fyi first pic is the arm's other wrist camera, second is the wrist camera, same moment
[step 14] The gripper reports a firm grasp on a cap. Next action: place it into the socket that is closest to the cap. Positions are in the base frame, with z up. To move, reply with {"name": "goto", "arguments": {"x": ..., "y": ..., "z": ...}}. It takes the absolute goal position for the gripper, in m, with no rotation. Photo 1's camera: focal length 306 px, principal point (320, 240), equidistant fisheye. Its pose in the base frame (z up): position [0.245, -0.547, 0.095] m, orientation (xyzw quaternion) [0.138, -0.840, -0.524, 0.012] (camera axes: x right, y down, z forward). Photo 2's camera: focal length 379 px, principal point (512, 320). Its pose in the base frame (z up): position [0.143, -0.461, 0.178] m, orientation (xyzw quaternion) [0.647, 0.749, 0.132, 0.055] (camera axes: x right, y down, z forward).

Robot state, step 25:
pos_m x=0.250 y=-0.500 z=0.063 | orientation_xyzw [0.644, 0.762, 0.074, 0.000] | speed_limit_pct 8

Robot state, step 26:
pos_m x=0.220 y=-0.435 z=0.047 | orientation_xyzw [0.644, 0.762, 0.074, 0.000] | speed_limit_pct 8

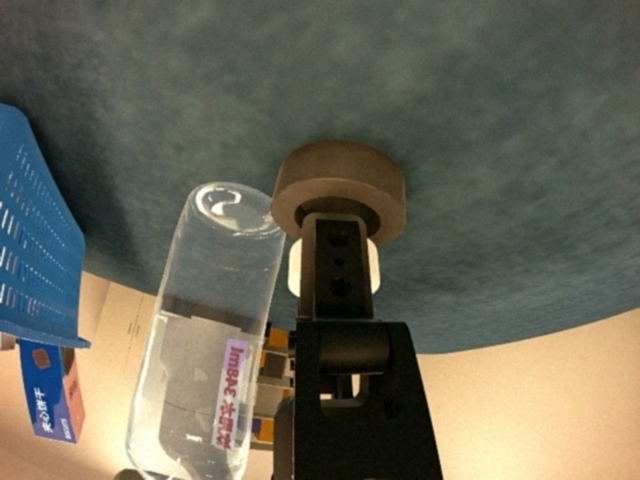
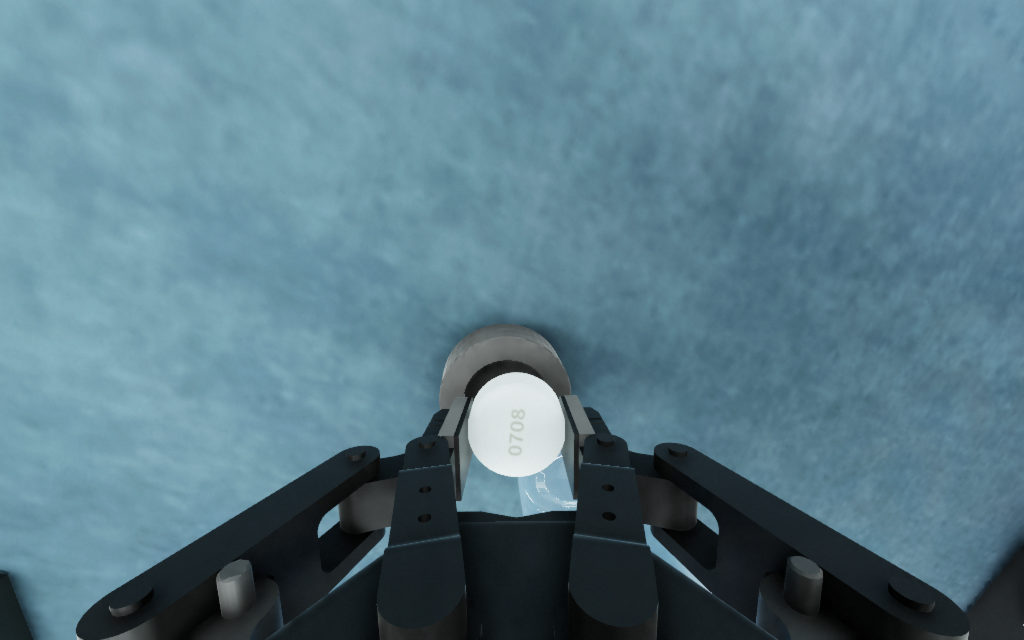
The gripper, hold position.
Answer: {"name": "goto", "arguments": {"x": 0.220, "y": -0.435, "z": 0.047}}
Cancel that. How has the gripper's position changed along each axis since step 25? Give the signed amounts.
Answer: x=-0.030 y=0.065 z=-0.016
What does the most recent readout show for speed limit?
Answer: 8%
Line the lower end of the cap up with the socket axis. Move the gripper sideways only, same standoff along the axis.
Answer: {"name": "goto", "arguments": {"x": 0.221, "y": -0.438, "z": 0.047}}
